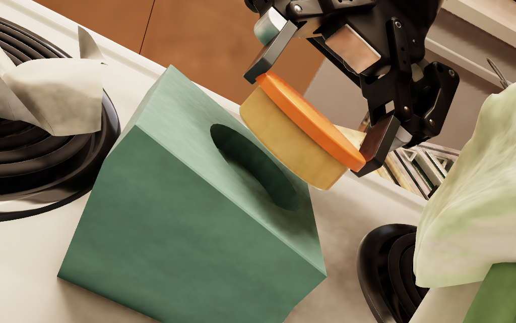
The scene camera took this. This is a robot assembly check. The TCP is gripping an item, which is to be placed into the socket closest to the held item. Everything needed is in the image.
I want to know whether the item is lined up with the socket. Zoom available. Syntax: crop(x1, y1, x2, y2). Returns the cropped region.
crop(170, 70, 360, 260)
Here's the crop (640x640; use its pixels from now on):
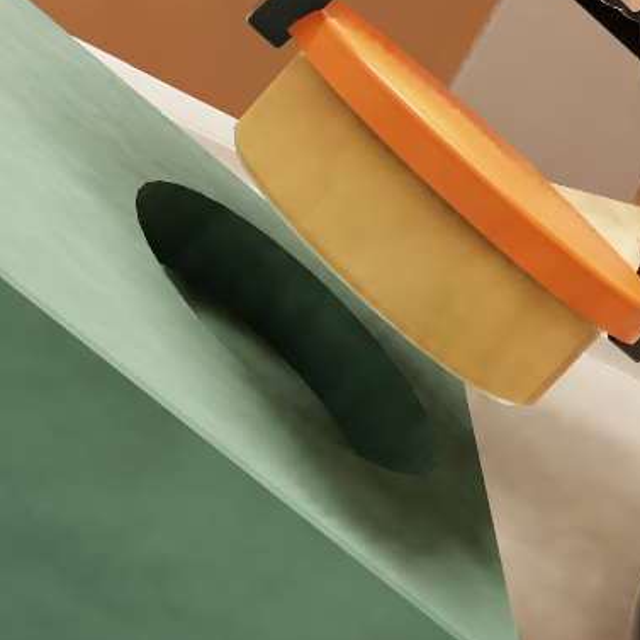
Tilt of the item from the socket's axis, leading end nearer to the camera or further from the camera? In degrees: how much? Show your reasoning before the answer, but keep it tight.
If it were straight, the item would be seen about 77° from end-on
It's seen about 81° from end-on
Its rear end leans 81 - 77 = 4° further from the camera, so its leading end points nearer to the camera
So: 4° nearer
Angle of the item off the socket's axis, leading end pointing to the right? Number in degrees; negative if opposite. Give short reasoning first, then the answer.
Leading end at [379, 269]
20 mm back along its center line: [459, 182]
If it were straight, that would be at [461, 185]
The difference has a component of 2.8 px to the left
At about 6.04 px/mm, that's 2.8 / 6.04 = 0.5 mm
Its rear end leans asin(0.5 / 20) = 1° that way, so its leading end points to the right
So: 1
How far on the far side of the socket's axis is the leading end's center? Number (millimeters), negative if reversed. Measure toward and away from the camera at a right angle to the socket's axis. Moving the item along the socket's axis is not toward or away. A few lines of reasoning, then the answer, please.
Leading end at [379, 269], socket at [290, 324]
Gap along the axis ≈ 20.2 mm
Pushed straight in, it lands at [298, 352]
Its miss has a component of 14.8 px nearer to the camera
Scale that way ≈ 1.65 px/mm
Offset = 14.8 / 1.65 = 9.0 mm
So: -9.0
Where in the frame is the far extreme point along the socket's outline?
[327, 287]
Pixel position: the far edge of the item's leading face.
[398, 248]
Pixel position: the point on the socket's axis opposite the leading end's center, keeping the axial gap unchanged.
[368, 243]
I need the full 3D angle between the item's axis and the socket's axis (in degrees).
5
